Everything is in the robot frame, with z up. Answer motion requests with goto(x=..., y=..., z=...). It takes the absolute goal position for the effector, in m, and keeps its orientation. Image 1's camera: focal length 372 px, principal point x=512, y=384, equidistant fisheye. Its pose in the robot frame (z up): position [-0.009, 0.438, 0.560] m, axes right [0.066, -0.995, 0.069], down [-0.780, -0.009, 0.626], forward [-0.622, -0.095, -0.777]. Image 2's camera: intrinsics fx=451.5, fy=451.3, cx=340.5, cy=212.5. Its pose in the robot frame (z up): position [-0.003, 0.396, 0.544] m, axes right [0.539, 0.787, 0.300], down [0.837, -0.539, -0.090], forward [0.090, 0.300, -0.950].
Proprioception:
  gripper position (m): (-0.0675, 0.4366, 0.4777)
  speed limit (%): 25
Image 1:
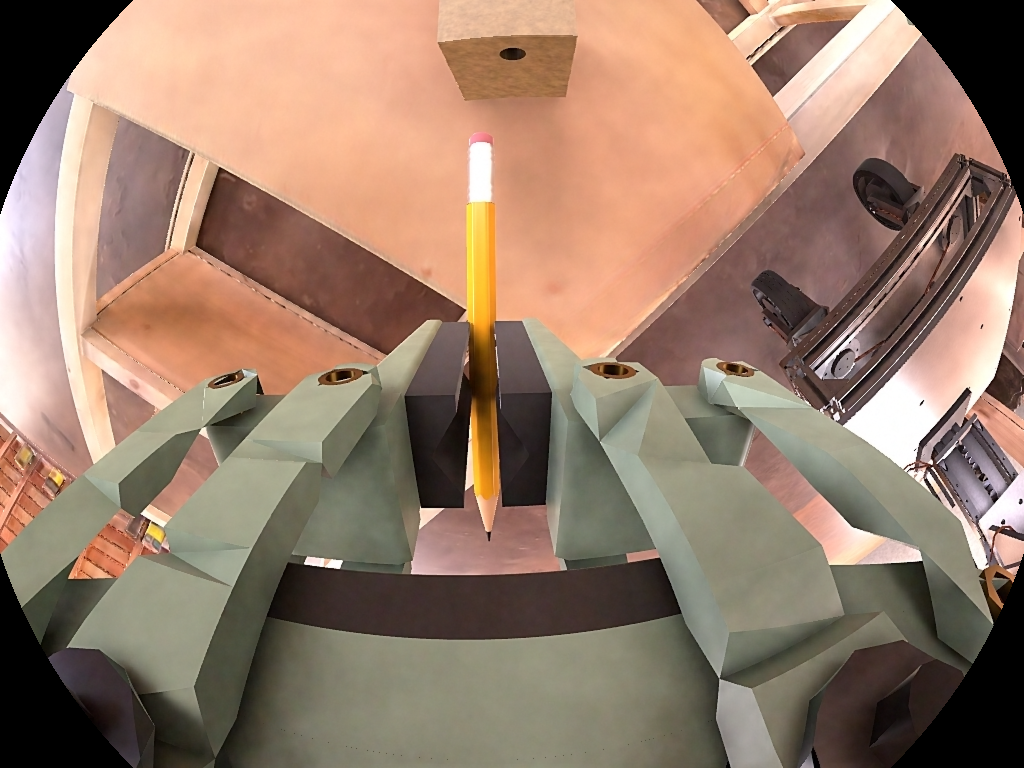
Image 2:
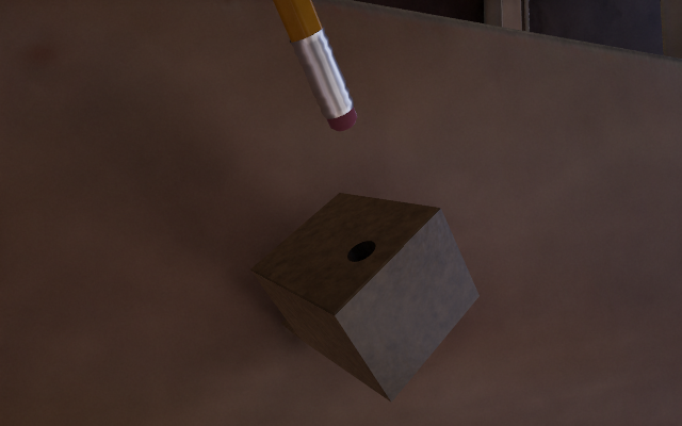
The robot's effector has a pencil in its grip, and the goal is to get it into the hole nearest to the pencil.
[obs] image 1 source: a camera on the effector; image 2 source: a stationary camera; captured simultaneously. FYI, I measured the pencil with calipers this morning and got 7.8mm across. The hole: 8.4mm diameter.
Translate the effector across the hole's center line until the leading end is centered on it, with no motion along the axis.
goto(x=-0.0688, y=0.4266, z=0.4725)
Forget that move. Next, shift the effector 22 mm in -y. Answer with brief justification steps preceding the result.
Now at (-0.0675, 0.4366, 0.4777)
Move by (0.0000, -0.0220, 0.0000)
x: -0.0675 + 0.0000 = -0.0675
y: 0.4366 - 0.0220 = 0.4146
z: 0.4777 + 0.0000 = 0.4777
So: goto(x=-0.0675, y=0.4146, z=0.4777)
